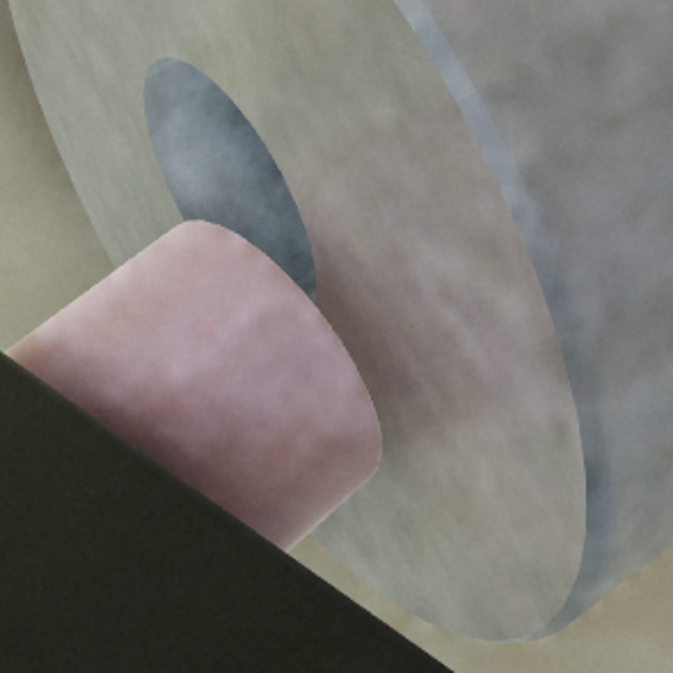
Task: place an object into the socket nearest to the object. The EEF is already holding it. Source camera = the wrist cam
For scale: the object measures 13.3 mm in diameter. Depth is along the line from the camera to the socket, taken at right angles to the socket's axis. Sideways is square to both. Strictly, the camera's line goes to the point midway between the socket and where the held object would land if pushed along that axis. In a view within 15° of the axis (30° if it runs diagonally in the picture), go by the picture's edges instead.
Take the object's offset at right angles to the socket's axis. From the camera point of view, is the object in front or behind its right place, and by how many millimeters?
In front, 3 mm

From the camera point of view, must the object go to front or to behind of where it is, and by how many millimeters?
To behind, 3 mm

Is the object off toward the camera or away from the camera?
toward the camera

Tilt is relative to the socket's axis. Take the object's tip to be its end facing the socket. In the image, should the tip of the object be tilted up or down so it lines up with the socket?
down

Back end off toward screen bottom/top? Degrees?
Toward screen bottom, 7°

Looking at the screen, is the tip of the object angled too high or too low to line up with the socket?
Too high

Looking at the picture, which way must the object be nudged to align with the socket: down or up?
Up

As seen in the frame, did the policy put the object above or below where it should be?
Below

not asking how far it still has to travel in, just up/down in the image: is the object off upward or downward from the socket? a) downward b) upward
a
